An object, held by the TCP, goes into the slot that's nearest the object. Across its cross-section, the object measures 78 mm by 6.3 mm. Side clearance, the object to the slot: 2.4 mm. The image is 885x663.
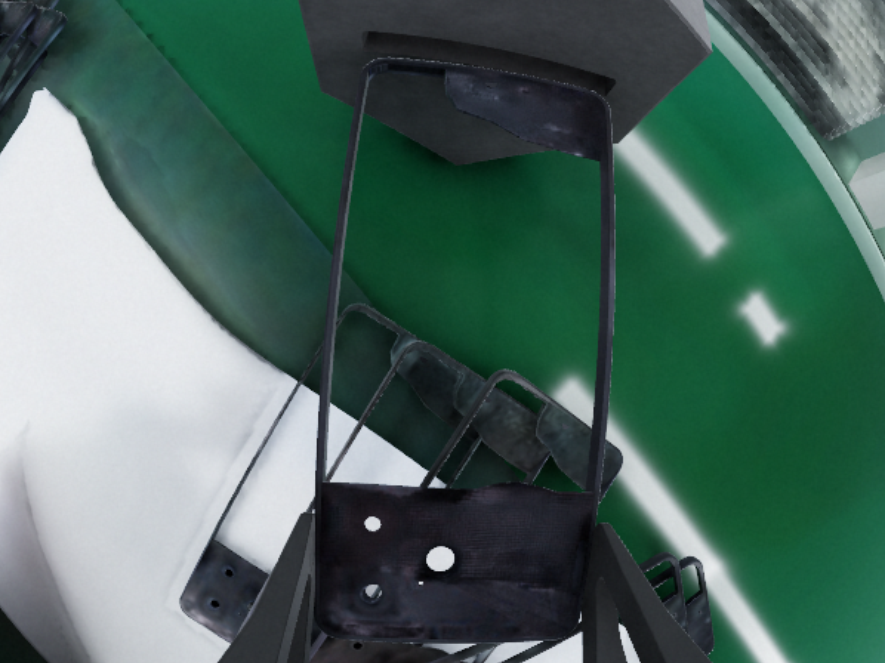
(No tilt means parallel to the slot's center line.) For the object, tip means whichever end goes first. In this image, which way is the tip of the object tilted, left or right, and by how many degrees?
Left, 3 degrees
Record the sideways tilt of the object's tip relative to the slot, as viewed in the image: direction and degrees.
Left, 3°
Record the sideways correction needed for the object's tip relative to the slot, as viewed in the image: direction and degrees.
Right, 3°
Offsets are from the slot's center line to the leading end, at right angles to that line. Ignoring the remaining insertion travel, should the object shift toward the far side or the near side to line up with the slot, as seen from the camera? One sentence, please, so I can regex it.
It should shift toward the far side.
